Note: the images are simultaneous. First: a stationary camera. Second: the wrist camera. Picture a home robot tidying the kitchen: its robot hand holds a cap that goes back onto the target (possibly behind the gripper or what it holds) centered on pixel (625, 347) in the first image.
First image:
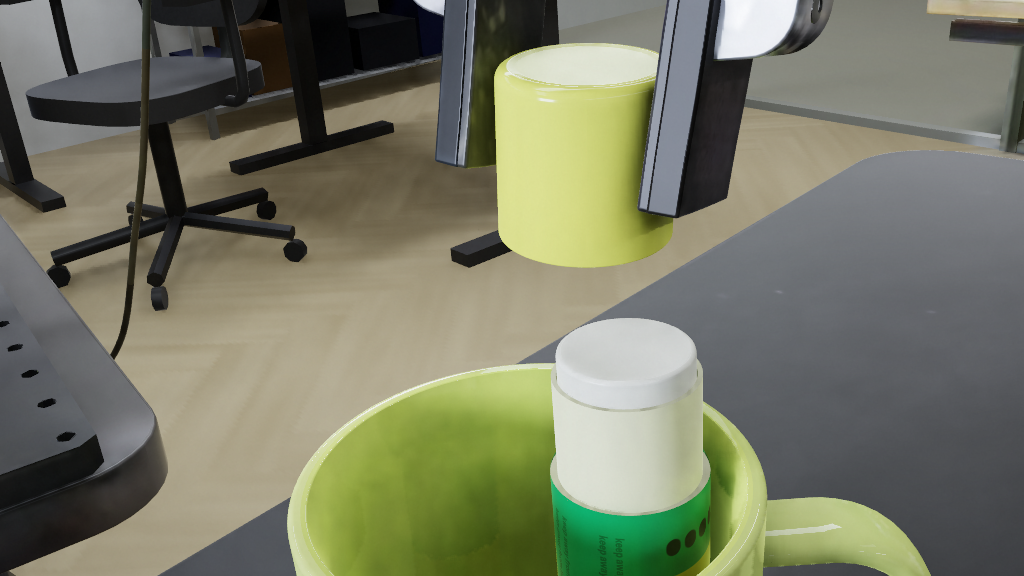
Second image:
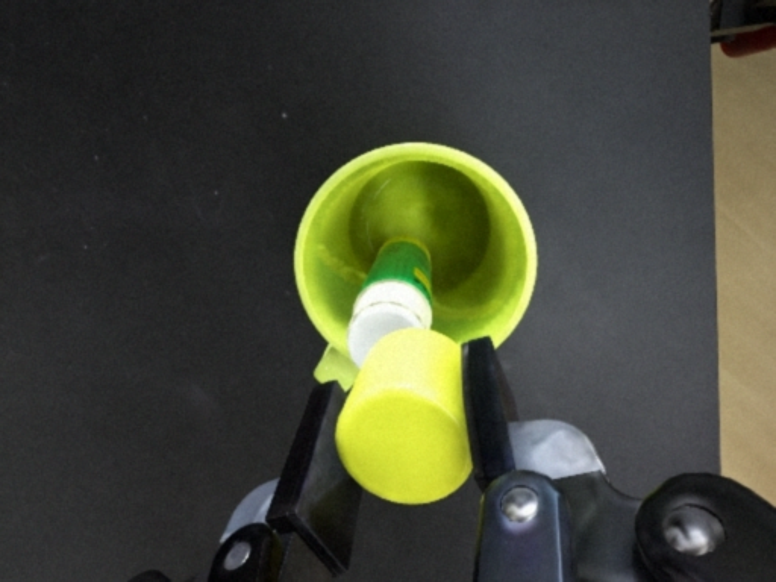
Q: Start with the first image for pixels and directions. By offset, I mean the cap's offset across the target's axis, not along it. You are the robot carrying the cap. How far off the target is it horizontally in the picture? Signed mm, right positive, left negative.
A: -6.3 mm
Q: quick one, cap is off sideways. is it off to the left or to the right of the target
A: to the left
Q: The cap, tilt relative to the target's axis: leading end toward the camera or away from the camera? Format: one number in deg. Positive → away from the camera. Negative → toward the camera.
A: 4
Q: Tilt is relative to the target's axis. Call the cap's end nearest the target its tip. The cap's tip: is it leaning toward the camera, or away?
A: away
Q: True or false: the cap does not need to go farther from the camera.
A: True
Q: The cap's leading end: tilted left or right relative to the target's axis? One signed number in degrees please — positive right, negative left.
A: -3
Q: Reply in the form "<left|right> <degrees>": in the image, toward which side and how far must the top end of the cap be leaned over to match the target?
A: left 3
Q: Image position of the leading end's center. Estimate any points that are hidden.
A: (585, 228)
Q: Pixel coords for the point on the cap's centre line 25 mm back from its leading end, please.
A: (586, 91)
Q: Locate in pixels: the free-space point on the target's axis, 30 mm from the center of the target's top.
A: (620, 185)
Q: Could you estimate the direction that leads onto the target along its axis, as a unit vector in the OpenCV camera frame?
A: [0.07, 0.91, 0.41]
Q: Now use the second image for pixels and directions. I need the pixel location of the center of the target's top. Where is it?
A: (385, 346)
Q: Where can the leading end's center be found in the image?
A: (417, 379)
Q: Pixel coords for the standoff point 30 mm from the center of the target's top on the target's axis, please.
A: (373, 397)
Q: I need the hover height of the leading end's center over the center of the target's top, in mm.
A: 19.3 mm
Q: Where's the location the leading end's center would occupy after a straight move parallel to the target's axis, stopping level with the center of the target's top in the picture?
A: (419, 348)
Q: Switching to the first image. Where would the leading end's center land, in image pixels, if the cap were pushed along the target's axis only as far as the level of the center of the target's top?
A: (589, 326)
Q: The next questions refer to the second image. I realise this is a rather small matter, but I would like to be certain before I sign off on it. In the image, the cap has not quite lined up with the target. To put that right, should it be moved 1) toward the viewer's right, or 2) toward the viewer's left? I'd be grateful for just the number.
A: 2
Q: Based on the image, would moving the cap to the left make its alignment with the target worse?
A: No
